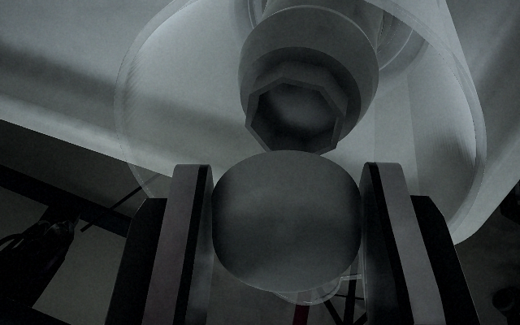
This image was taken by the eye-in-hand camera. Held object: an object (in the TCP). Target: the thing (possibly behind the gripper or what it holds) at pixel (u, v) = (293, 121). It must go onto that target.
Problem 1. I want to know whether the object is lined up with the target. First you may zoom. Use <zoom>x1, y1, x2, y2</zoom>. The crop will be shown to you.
<zoom>120, 0, 380, 260</zoom>
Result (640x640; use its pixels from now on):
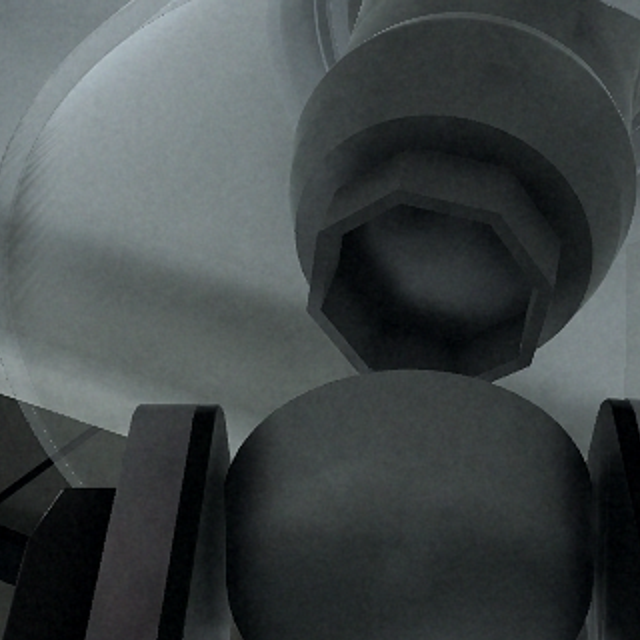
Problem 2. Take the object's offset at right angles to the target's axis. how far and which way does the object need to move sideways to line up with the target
3 mm left
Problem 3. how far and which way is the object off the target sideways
3 mm right
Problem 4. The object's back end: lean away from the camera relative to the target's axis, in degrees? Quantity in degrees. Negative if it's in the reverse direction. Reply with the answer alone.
-3
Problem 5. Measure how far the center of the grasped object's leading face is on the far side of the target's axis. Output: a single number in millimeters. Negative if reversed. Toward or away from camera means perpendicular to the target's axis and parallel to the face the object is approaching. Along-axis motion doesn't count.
3
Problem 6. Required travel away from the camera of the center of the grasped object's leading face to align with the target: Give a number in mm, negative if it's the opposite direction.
-3
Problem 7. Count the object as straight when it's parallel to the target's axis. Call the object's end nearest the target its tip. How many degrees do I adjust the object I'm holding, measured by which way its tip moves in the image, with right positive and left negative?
11°
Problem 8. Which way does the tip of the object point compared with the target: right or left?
Left
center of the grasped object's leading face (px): (406, 514)
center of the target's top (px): (426, 300)
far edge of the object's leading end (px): (374, 632)
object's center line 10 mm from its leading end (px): (409, 605)
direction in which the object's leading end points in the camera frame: [0.02, -0.64, 0.77]
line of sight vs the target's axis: 37 deg
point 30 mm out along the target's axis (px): (363, 514)
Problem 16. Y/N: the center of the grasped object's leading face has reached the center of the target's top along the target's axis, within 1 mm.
no
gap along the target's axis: 26 mm
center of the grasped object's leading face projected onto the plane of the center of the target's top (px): (453, 331)
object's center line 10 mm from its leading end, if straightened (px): (383, 604)
